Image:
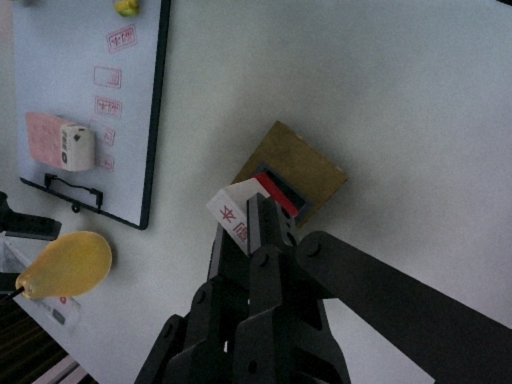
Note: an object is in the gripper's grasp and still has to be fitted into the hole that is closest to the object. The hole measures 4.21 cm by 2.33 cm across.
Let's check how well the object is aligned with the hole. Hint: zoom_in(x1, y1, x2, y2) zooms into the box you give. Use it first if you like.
zoom_in(200, 130, 320, 250)
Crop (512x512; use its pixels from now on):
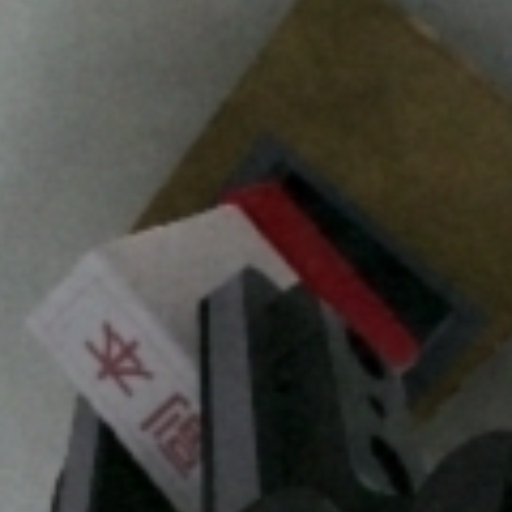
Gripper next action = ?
Twist the object 8° anticlockwise, as seen from its back end. Then guide it straight in.
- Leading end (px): (309,296)
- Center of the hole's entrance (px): (327,281)
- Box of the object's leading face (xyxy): [204, 180, 422, 411]
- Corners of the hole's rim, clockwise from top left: (278,157), (460,312), (376,404), (204,253)
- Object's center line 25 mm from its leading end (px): (262,326)
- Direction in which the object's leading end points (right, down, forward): [0.34, -0.14, 0.93]
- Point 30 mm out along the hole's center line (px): (280,320)
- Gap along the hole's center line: 11.5 mm
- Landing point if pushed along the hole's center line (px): (325,283)
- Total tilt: 2°
